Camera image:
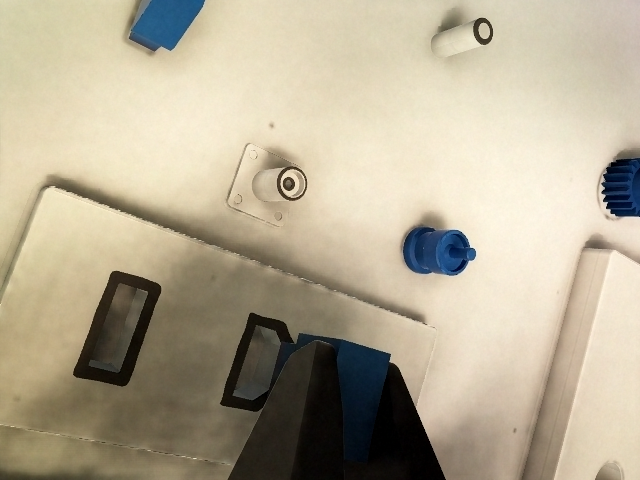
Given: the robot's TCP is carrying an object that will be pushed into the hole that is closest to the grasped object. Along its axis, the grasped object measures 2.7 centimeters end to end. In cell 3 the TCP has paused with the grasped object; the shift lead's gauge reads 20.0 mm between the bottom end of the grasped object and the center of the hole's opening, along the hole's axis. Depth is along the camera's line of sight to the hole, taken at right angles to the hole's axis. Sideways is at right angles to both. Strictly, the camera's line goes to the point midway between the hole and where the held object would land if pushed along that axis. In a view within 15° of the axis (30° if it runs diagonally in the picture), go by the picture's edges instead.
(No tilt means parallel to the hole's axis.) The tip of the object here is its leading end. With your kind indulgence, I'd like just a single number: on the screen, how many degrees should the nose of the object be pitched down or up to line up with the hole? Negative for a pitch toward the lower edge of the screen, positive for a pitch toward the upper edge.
+5°
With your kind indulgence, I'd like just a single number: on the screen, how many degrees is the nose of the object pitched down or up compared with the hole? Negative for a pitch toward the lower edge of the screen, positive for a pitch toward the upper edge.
-5°
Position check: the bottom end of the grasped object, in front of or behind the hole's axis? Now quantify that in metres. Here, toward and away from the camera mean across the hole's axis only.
in front, 0.003 m
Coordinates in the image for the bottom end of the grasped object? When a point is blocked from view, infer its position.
(287, 381)
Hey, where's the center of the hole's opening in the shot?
(261, 364)
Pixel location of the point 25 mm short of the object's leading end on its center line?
(348, 399)
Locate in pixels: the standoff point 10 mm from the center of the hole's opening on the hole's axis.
(278, 373)
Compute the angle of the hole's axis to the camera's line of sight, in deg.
29°
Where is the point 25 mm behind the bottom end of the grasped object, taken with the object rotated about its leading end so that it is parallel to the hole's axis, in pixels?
(348, 412)
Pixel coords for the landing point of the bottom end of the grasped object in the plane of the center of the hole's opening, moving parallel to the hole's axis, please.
(250, 362)
